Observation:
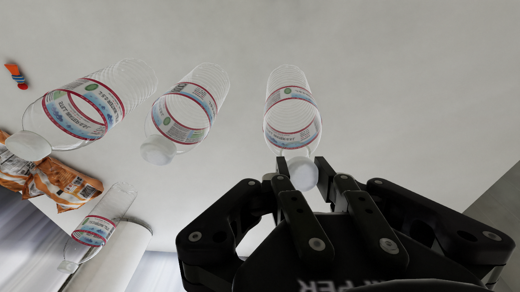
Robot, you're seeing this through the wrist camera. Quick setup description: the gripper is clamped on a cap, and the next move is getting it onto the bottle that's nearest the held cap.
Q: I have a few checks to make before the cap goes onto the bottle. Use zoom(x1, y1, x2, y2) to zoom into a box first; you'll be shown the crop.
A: zoom(250, 130, 350, 230)
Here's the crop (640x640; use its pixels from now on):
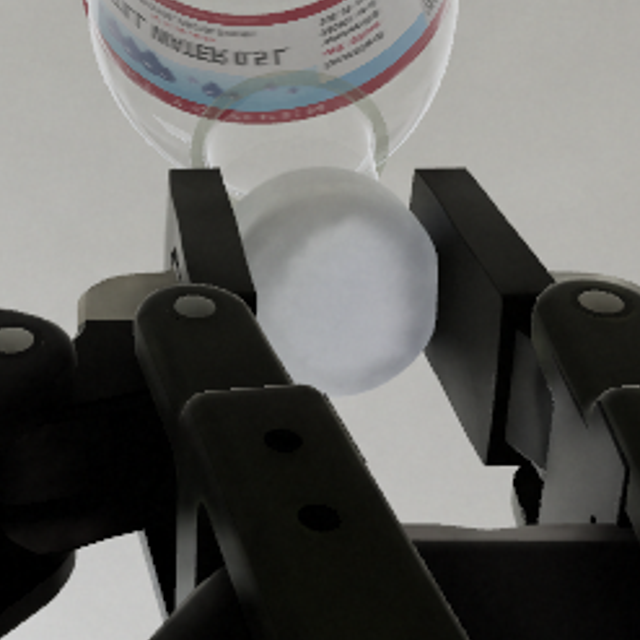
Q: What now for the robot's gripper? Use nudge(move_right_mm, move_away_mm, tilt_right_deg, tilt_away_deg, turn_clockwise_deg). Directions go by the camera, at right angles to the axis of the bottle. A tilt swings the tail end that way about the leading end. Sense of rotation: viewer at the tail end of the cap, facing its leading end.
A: nudge(-1.6, -5.8, -8, 27, 0)
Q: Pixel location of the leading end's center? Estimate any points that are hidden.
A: [317, 269]
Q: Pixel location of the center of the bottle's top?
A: [295, 200]
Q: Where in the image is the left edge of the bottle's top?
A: [212, 211]
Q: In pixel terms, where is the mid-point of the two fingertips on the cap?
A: [310, 232]
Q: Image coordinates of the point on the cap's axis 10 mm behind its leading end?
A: [332, 293]
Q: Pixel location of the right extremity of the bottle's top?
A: [381, 189]
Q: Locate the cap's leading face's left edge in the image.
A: [211, 286]
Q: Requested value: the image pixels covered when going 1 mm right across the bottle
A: 7.5
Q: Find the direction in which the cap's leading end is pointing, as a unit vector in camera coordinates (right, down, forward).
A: [0.01, -0.17, 0.99]
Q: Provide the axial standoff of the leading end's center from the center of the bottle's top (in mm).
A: 7
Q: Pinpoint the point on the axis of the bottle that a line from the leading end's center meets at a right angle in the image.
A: [300, 239]
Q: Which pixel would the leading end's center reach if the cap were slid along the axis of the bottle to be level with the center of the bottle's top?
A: [311, 230]
